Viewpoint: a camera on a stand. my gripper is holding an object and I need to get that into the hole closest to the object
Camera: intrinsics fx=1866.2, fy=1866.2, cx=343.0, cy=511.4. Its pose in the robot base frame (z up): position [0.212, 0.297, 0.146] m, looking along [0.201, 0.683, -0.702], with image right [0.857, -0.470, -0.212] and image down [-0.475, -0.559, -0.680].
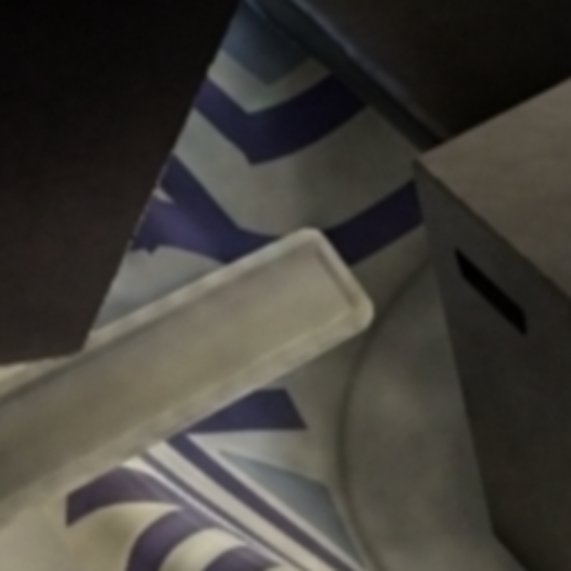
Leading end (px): (347, 273)
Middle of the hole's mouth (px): (491, 292)
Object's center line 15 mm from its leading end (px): (191, 357)
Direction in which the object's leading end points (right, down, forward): [0.85, -0.48, 0.20]
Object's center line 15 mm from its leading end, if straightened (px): (190, 355)
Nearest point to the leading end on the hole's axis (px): (382, 350)
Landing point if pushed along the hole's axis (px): (456, 216)
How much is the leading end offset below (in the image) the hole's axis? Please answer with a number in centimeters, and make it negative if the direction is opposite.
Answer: -0.71
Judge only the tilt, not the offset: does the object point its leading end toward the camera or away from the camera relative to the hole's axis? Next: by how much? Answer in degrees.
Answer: 0 deg
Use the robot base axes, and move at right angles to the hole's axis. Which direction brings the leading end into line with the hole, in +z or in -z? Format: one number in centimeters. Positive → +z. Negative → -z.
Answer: -0.62
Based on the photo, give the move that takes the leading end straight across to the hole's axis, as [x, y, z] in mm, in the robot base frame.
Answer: [0.0, -3.7, -6.2]
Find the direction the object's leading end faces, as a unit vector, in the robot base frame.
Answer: [1.00, 0.01, 0.01]
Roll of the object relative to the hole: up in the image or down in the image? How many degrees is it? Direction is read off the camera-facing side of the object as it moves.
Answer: Down, 23 deg
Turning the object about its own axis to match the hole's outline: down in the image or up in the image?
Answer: Up
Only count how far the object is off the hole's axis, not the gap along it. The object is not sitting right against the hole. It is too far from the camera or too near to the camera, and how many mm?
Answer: Too near to the camera, by 1.2 mm.
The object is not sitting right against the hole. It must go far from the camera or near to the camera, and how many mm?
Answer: Far from the camera, by 1.2 mm.
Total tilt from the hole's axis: 1 deg
